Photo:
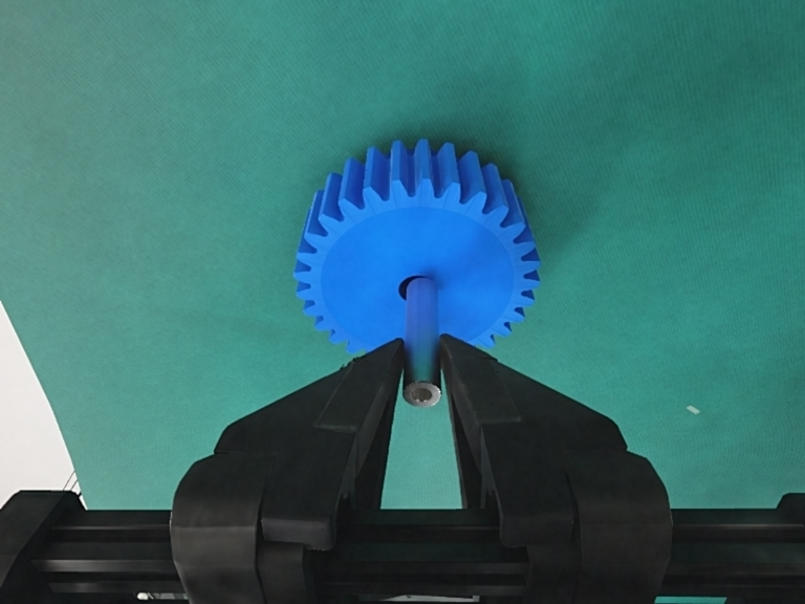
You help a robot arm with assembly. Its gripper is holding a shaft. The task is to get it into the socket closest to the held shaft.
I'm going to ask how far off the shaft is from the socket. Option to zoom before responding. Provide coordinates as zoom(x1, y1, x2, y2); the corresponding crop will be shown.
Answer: zoom(330, 230, 480, 380)
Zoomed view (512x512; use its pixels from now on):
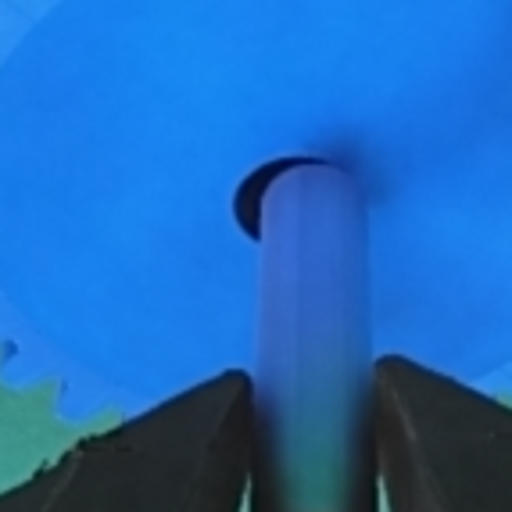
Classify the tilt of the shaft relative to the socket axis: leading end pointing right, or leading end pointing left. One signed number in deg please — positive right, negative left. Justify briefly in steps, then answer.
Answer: Leading end at [314, 205]
30 mm back along its center line: [314, 385]
If it were straight, that would be at [323, 402]
The difference has a component of 8.7 px left
At about 10.0 px/mm, that's 8.7 / 10.0 = 0.9 mm
Its rear end leans asin(0.9 / 30) = 2° that way, so its leading end points right
Answer: +2
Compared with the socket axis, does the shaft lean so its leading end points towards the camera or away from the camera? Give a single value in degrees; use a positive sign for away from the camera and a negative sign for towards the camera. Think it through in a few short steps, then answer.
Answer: If it were straight, the shaft would be seen about 41° from end-on
It's seen about 37° from end-on
Its rear end leans 41 - 37 = 4° towards the camera, so its leading end points away from the camera
Answer: +4
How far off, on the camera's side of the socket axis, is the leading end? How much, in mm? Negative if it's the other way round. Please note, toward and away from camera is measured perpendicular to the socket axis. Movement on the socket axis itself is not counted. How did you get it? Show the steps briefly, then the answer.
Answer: Leading end at [314, 205], socket at [296, 205]
Gap along the axis ≈ 4.0 mm
Pushed straight in, it lands at [313, 182]
Its miss has a component of 22.8 px towards the camera
Scale that way ≈ 6.5 px/mm
Offset = 22.8 / 6.5 = 3.5 mm
Answer: +3.5
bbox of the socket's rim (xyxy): [237, 160, 356, 249]
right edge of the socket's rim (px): [356, 203]
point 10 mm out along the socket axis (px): [298, 264]
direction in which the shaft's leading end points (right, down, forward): [0.03, -0.62, 0.79]
